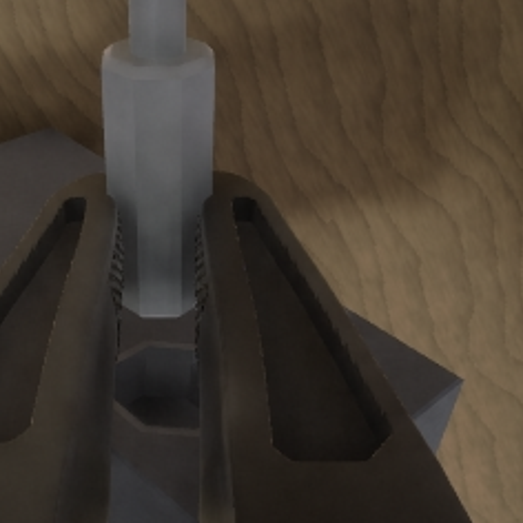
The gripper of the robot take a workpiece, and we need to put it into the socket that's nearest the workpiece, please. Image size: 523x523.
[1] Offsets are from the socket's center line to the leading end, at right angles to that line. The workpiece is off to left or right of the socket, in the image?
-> Left

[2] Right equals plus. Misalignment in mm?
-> -3 mm

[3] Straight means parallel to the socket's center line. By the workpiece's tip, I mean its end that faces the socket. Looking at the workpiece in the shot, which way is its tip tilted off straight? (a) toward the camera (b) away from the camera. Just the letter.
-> a

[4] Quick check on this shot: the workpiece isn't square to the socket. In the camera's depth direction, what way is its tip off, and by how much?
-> Toward the camera, 2°

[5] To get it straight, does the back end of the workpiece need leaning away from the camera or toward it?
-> Toward the camera

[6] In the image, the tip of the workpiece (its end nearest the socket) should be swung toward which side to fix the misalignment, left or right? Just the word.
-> left

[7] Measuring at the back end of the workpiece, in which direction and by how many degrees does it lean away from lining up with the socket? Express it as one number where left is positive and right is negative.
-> +6°

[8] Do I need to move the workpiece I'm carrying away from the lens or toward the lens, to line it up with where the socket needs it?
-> I need to move it away from the lens.

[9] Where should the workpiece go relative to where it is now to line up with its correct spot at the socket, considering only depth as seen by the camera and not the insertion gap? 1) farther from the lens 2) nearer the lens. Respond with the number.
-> 1
